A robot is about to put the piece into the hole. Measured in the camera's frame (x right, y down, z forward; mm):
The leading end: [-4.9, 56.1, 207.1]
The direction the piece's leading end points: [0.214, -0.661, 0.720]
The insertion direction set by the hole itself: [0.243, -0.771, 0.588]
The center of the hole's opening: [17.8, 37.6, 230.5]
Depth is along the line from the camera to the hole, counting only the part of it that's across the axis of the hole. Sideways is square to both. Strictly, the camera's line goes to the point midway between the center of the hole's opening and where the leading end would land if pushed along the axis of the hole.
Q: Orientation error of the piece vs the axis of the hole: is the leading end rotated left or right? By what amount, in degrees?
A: Left, 1 deg
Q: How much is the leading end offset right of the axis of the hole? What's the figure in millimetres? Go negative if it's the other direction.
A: -15.6
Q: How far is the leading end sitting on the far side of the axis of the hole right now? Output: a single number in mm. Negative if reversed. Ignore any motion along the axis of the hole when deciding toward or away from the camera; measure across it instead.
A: -6.2
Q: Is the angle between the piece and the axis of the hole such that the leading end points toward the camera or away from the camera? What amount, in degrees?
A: Away, 10 deg
